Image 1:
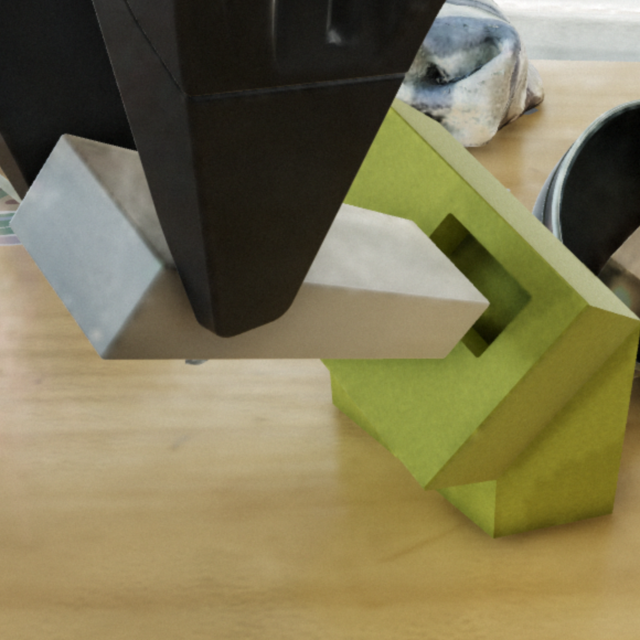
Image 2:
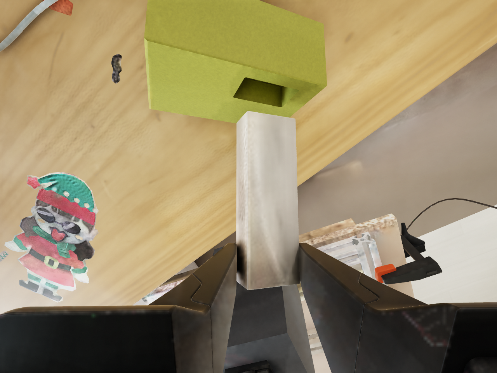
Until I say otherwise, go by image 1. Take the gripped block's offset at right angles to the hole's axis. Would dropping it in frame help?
No
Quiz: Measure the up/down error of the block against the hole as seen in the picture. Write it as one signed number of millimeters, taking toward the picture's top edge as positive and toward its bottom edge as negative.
-2.6 mm
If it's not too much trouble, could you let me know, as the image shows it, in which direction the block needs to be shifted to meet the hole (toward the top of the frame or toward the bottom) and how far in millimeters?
Toward the top of the frame, 2.6 mm
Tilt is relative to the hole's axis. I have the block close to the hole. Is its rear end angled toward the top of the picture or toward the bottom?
Bottom
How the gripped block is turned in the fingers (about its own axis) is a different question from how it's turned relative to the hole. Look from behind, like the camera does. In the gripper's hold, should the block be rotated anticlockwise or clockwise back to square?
It should be rotated anticlockwise by 19.7 degrees.
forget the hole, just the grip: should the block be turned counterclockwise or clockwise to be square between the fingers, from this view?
counterclockwise
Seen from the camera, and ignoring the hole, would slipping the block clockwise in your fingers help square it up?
No
